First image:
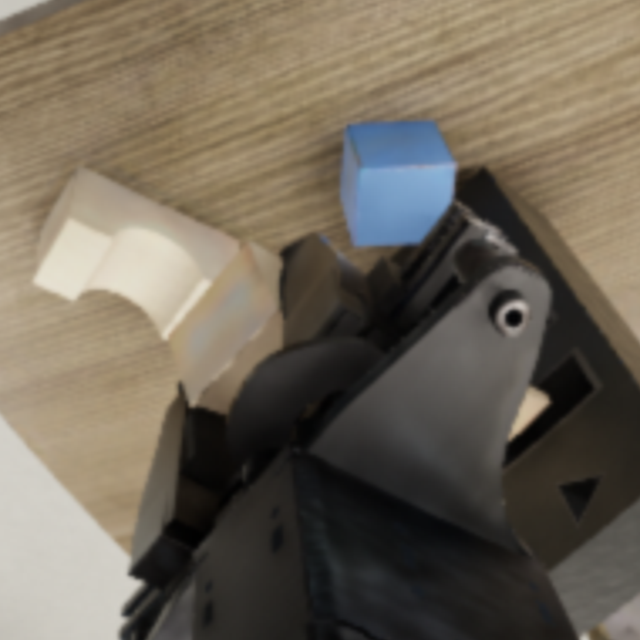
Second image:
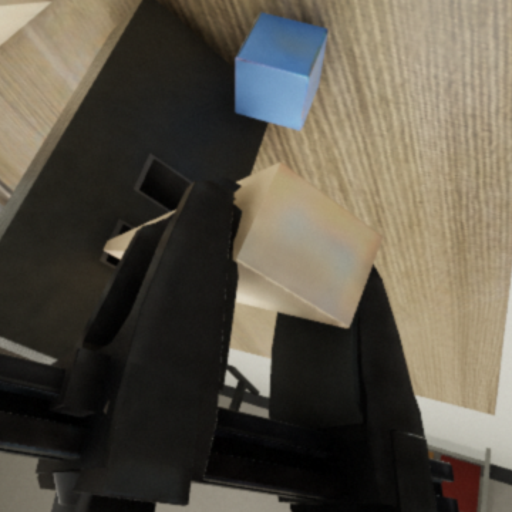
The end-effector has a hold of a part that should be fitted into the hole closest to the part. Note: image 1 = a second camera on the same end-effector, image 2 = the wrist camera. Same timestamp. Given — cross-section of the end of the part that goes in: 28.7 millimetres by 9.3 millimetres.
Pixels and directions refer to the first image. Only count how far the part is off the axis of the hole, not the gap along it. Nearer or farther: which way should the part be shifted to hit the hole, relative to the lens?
Farther

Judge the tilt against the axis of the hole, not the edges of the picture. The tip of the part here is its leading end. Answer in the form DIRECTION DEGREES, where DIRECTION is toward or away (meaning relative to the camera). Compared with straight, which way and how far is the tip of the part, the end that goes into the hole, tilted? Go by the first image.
away 5

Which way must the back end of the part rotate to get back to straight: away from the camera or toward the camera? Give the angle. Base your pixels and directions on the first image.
Away from the camera, 5°

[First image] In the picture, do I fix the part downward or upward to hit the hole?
Fix it upward in the picture.

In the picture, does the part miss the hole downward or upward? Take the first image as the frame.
It misses downward in the picture.

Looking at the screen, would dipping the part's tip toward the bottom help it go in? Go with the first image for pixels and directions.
Yes

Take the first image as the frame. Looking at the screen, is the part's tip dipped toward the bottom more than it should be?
No
